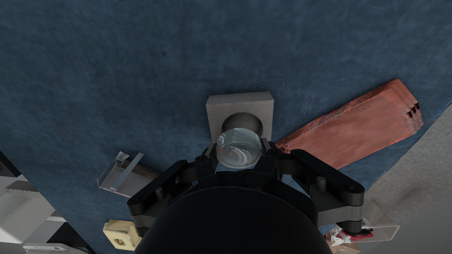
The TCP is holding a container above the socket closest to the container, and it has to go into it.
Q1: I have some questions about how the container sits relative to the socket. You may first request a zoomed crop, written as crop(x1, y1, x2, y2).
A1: crop(200, 80, 300, 180)
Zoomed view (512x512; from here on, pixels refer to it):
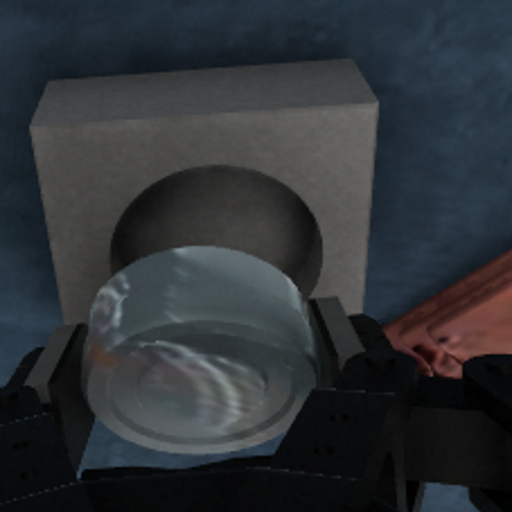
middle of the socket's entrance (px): (215, 261)
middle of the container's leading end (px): (196, 317)
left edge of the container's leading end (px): (92, 323)
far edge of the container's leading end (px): (200, 379)
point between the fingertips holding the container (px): (199, 354)
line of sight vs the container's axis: 50 deg
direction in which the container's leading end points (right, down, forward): [0.02, -0.69, 0.72]
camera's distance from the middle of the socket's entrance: 19.4 cm
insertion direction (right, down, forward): [0.05, -0.52, 0.85]
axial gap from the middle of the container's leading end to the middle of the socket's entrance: 15.4 mm
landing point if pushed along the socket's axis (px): (195, 281)
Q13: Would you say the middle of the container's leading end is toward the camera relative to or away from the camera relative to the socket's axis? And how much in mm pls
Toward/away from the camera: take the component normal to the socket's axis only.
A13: away, 5.8 mm
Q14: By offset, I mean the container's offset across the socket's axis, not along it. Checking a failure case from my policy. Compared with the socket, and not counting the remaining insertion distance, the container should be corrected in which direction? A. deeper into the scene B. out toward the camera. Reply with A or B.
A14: B
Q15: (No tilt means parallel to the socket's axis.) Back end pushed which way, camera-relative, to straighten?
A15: Toward the camera.
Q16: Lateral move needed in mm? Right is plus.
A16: 5.4 mm
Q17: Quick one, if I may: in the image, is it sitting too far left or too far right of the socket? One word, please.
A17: left
